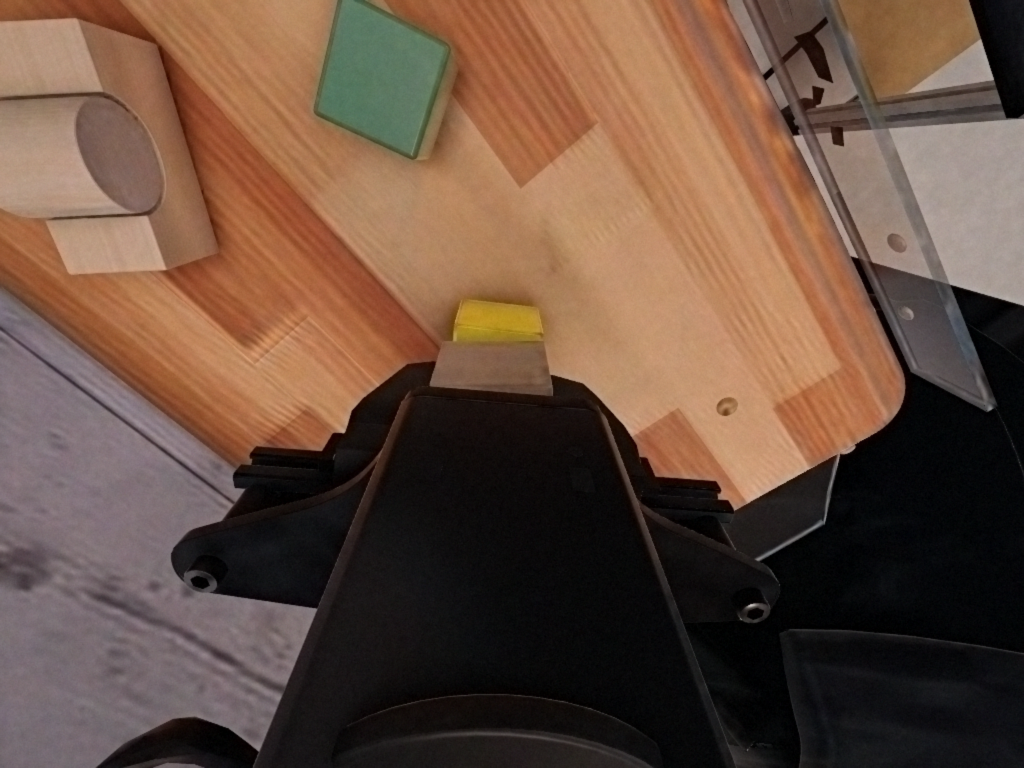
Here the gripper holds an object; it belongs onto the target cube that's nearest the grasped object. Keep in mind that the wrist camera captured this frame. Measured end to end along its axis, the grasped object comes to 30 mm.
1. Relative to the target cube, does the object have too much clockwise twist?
No.
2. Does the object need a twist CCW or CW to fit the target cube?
It needs a 7° twist CW.
